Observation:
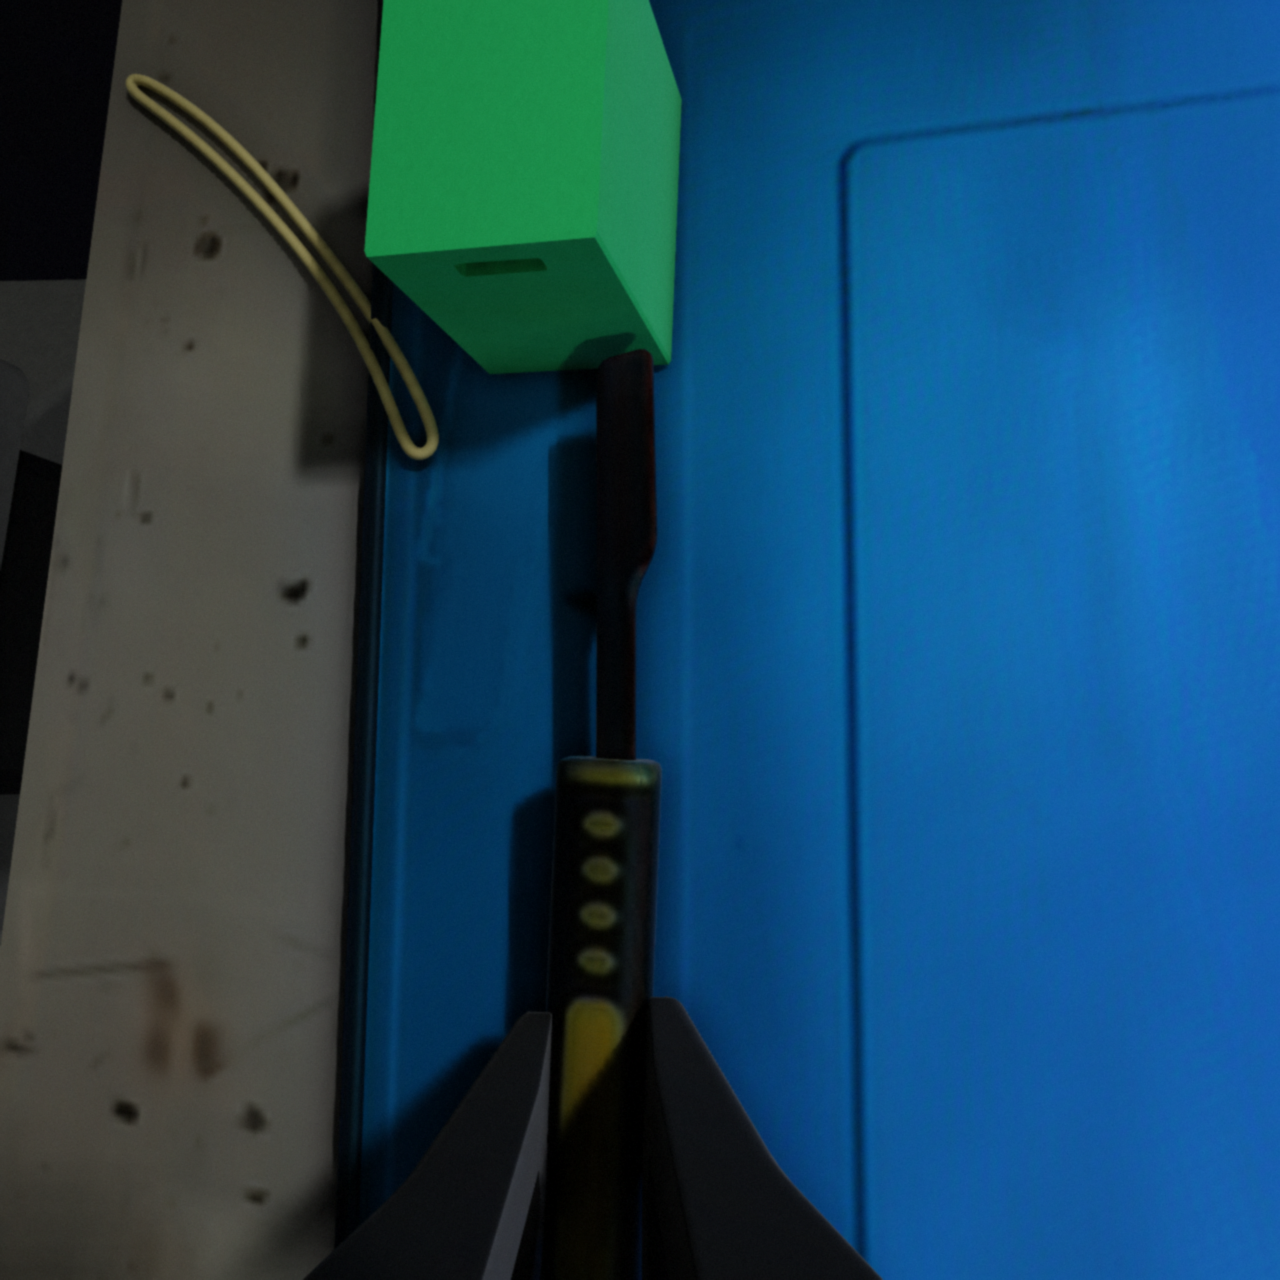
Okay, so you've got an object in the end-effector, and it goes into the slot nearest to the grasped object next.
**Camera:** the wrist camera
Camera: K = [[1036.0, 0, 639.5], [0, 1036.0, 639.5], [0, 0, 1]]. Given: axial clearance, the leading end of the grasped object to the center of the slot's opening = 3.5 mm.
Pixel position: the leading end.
(626, 350)

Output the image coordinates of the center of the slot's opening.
(500, 267)

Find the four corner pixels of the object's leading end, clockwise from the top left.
(599, 351), (652, 347), (654, 350), (602, 354)

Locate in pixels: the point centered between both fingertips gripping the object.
(598, 1053)

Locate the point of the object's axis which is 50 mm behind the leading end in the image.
(609, 812)

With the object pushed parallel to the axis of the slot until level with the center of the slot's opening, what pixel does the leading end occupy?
(628, 320)

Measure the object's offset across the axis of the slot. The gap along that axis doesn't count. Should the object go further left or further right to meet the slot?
left

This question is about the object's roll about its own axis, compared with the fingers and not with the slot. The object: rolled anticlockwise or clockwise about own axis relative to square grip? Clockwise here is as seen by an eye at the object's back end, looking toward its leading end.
anticlockwise

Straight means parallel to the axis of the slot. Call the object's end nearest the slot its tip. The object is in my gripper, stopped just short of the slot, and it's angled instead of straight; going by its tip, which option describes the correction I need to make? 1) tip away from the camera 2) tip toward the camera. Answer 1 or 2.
1

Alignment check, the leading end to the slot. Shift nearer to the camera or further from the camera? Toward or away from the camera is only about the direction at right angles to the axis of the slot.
nearer

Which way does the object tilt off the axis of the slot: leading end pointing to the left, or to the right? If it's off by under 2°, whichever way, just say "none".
none

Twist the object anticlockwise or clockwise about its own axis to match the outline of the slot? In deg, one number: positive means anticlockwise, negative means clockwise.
-3
